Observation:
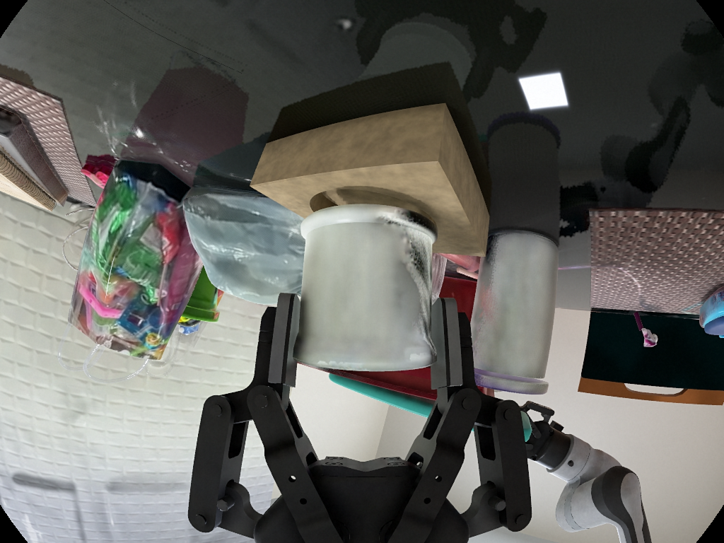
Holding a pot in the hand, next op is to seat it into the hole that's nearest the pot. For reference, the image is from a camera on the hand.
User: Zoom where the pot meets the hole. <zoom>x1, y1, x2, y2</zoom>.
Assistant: <zoom>220, 130, 530, 440</zoom>
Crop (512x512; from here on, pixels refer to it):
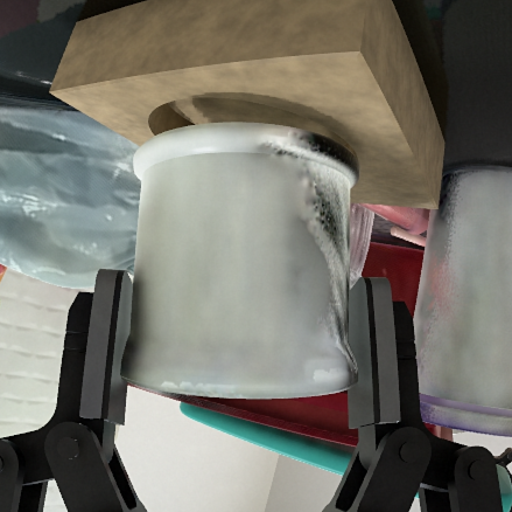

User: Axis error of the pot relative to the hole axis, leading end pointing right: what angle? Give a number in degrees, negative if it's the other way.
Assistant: -10

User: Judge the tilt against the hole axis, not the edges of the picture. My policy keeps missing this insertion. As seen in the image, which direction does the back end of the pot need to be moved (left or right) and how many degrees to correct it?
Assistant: Left, 10 degrees

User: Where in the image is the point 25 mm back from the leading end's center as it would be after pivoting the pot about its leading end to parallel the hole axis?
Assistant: [227, 246]

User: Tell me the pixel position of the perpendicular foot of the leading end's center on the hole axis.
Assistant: [246, 170]

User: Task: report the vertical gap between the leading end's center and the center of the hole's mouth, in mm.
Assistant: 7

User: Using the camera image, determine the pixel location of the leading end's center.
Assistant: [246, 162]

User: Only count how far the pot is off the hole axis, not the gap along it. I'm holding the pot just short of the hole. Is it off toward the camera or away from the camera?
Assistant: It's off toward the camera.

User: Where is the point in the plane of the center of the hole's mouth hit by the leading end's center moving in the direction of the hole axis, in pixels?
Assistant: [252, 139]

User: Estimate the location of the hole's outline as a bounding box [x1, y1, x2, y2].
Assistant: [148, 97, 358, 184]

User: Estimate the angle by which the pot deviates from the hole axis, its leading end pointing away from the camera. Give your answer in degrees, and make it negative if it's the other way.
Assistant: 0

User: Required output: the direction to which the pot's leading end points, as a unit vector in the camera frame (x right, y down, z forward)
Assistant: [0.05, -0.99, 0.16]

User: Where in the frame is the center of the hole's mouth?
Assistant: [251, 148]

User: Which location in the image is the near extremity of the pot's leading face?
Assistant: [256, 120]

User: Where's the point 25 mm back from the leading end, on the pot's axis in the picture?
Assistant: [242, 248]
